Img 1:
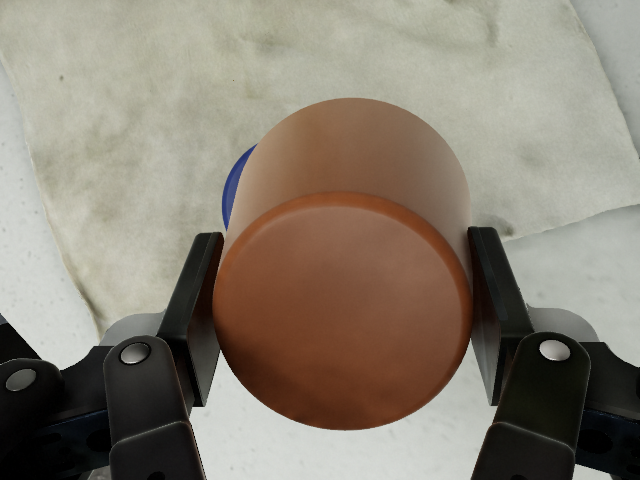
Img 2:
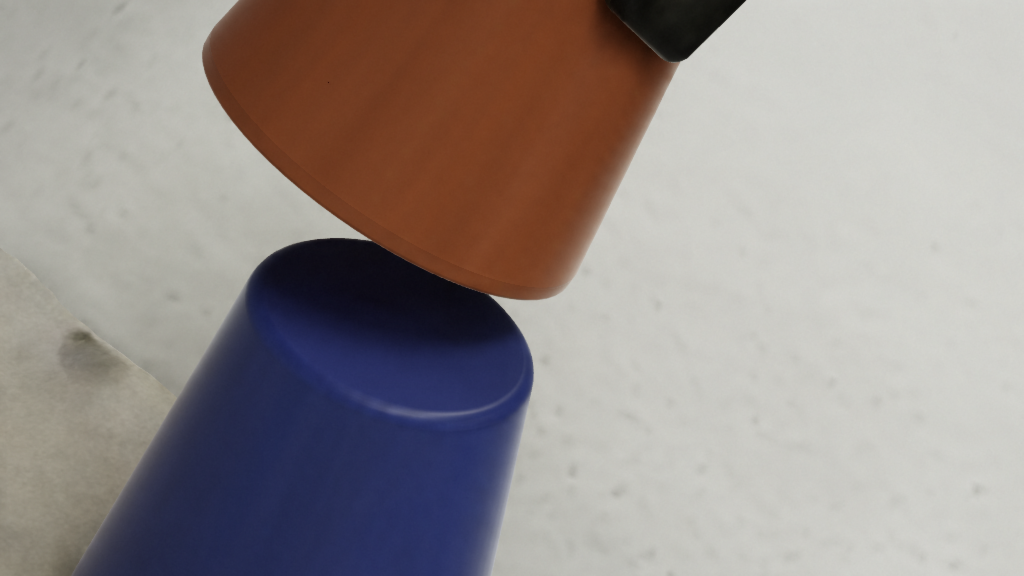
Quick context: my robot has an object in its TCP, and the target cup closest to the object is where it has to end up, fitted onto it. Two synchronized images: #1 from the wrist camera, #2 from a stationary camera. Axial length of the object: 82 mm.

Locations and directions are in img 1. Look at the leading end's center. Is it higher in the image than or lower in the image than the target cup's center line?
Lower
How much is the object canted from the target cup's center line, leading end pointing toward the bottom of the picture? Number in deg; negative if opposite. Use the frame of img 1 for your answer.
-17
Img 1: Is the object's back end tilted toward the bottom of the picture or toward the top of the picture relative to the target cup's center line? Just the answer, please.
Down
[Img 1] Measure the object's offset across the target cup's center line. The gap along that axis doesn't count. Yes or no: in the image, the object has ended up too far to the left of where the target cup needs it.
No
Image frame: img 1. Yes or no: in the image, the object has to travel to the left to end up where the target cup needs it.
Yes
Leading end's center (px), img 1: (351, 216)
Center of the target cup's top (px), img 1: (291, 205)
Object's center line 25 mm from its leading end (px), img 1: (349, 238)
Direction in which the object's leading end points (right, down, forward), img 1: [0.08, -0.30, 0.95]
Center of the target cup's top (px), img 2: (394, 323)
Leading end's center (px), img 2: (387, 162)
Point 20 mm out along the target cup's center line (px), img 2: (429, 233)
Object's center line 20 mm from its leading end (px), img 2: (447, 74)
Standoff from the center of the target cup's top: 18.3 mm
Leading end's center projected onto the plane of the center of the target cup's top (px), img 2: (356, 244)
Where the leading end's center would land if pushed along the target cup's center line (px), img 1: (352, 217)
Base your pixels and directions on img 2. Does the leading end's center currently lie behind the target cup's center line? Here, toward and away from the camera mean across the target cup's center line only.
Yes
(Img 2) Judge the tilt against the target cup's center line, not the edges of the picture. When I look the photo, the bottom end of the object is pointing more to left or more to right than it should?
left
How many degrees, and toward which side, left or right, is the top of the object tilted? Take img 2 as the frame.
13 degrees, right
